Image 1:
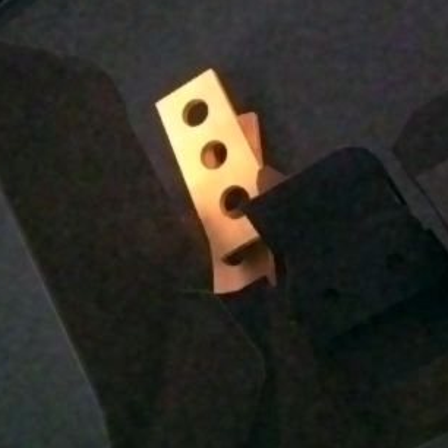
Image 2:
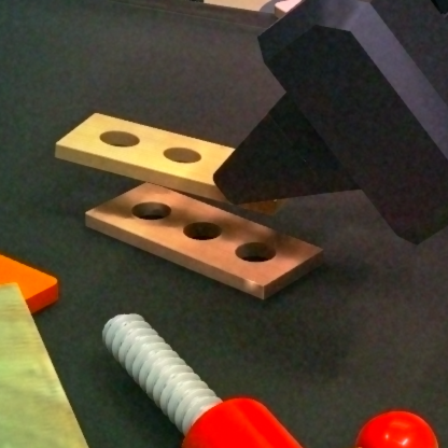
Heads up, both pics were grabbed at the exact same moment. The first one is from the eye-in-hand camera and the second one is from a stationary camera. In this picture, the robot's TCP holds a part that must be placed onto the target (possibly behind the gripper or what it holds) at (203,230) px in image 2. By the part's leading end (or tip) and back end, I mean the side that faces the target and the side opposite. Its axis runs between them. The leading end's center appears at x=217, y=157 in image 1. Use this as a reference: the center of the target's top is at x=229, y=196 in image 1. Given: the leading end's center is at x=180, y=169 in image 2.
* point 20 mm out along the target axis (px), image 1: x=205, y=186
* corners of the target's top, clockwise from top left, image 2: x=82, y=212, x=148, y=180, x=326, y=249, x=264, y=287
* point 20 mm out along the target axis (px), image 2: x=203, y=171
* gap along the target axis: 15.3 mm
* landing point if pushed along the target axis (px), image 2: x=180, y=214
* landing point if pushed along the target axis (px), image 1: x=235, y=166
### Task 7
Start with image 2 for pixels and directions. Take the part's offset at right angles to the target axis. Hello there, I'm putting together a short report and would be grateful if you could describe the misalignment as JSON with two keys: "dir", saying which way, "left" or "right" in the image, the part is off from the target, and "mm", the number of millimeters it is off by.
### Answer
{"dir": "left", "mm": 7.0}
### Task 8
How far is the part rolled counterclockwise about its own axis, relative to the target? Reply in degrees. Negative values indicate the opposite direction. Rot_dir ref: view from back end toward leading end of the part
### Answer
19
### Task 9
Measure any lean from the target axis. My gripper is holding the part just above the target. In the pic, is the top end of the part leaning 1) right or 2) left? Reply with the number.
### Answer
1
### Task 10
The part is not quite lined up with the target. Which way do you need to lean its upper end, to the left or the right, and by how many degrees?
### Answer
To the left, 6°
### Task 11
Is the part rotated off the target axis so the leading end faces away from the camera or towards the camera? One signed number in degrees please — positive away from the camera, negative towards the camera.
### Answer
-2
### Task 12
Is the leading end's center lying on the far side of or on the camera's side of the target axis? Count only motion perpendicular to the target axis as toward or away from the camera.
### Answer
far side
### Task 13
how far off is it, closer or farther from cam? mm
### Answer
farther, 10.5 mm
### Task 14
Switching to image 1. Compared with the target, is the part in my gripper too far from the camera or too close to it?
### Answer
It's too far from the camera.
